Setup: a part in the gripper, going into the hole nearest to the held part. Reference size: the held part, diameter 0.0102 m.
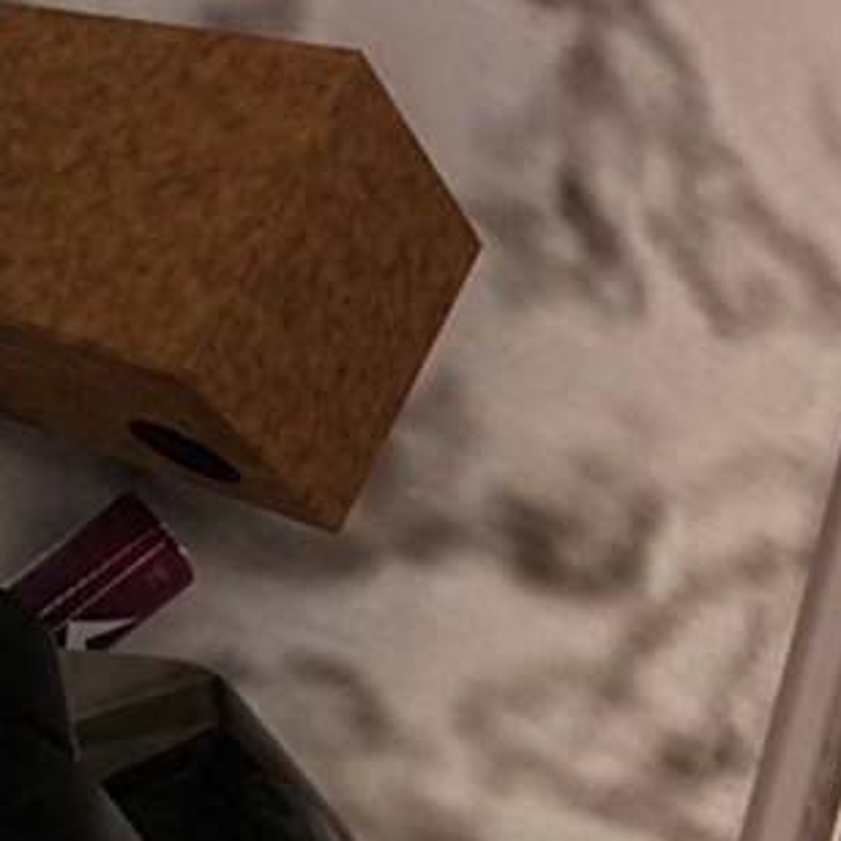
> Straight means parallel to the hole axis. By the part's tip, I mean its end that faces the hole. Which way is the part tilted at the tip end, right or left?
Right
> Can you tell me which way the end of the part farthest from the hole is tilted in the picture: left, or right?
Left
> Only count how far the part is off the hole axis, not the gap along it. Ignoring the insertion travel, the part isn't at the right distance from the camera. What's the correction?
Bring it closer to the camera.
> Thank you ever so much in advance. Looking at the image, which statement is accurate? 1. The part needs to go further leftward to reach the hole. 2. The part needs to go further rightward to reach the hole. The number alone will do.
1
